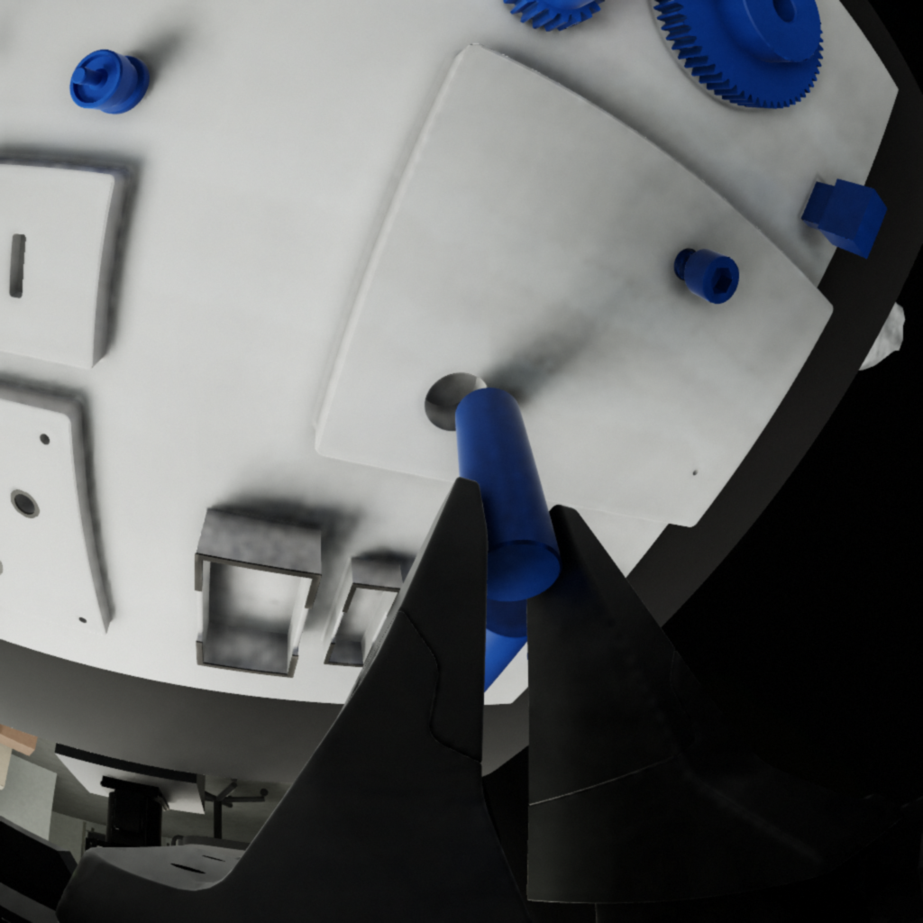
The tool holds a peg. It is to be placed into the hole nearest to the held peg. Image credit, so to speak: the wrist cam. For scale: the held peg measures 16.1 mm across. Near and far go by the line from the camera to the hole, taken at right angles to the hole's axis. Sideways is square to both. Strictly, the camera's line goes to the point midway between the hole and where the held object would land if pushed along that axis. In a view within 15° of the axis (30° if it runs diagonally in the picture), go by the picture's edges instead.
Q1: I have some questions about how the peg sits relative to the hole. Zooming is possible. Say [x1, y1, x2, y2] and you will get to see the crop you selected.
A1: [350, 320, 650, 620]
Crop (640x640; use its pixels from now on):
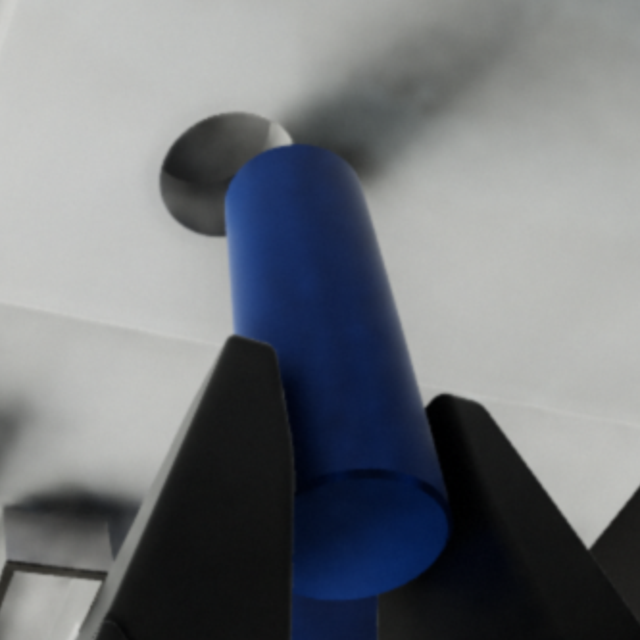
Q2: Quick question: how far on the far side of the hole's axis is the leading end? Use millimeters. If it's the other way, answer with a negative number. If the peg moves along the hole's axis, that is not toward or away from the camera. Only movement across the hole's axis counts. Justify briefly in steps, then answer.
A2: Leading end at [294, 203], hole at [230, 177]
Gap along the axis ≈ 6.6 mm
Pushed straight in, it lands at [279, 176]
Its miss has a component of 20.9 px away from the camera
Scale that way ≈ 7.05 px/mm
Offset = 20.9 / 7.05 = 3.0 mm
Answer: 3.0
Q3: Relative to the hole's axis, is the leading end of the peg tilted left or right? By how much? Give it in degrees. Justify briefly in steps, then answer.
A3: Leading end at [294, 203]
30 mm back along its center line: [324, 376]
If it were straight, that would be at [380, 366]
The difference has a component of 54.4 px left
At about 10.87 px/mm, that's 54.4 / 10.87 = 5.0 mm
Its back end leans asin(5.0 / 30) = 10° that way, so its leading end points right
Answer: Right, 10°
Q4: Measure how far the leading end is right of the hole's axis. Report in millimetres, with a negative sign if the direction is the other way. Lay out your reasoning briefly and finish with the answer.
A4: Leading end at [294, 203], hole at [230, 177]
Gap along the axis ≈ 6.6 mm
Pushed straight in, it lands at [279, 176]
Its miss has a component of 44.3 px right
Scale that way ≈ 8.33 px/mm
Offset = 44.3 / 8.33 = 5.3 mm
Answer: 5.3
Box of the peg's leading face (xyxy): [224, 142, 363, 260]
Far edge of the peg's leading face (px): [318, 255]
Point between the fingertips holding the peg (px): [317, 402]
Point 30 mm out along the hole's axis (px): [298, 327]
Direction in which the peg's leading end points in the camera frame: [-0.05, -0.61, 0.79]
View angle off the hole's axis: 31°
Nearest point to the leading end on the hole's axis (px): [243, 204]
